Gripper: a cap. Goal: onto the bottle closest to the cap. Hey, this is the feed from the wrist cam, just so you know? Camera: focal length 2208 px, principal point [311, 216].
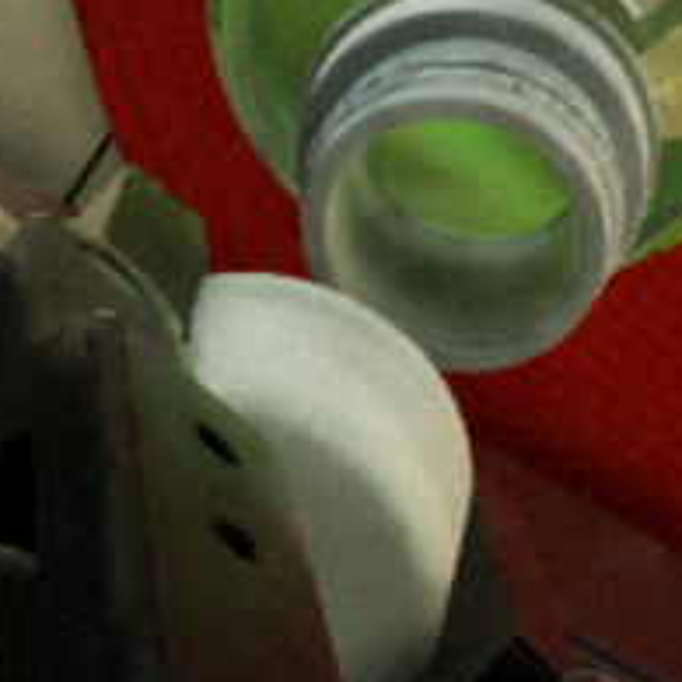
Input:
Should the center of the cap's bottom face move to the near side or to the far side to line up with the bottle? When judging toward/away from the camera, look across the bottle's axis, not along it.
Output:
near side
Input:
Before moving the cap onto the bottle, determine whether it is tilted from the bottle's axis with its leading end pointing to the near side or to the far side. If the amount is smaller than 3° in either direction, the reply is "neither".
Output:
neither
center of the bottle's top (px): [451, 239]
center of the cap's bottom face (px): [266, 451]
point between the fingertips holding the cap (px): [236, 429]
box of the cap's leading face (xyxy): [66, 265, 473, 624]
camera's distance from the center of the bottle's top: 18.0 cm
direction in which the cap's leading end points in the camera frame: [0.17, -0.42, 0.89]
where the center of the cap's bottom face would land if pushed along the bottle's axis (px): [332, 275]
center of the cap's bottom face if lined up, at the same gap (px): [403, 414]
